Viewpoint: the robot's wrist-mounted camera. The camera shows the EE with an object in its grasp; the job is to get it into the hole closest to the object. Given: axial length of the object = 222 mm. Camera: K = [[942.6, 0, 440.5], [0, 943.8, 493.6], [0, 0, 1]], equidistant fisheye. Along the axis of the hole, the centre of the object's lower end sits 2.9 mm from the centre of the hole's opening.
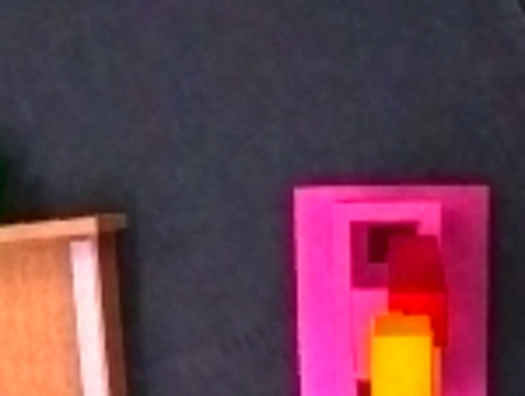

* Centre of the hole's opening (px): x=386, y=255
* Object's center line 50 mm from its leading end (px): x=416, y=308
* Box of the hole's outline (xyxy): [350, 220, 421, 290]
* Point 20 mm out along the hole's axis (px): x=384, y=260
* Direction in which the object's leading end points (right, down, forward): [-0.05, -0.49, 0.87]

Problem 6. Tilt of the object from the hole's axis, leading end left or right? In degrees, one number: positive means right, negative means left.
-1

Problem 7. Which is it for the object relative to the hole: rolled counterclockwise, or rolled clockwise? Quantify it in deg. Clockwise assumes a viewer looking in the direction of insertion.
0 degrees
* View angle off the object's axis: 15 degrees
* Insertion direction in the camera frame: [-0.03, -0.32, 0.95]
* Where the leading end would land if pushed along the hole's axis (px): x=412, y=258

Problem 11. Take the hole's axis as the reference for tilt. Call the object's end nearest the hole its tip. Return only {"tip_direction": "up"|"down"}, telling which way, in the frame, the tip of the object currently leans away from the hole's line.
{"tip_direction": "up"}

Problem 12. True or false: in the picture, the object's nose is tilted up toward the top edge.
True
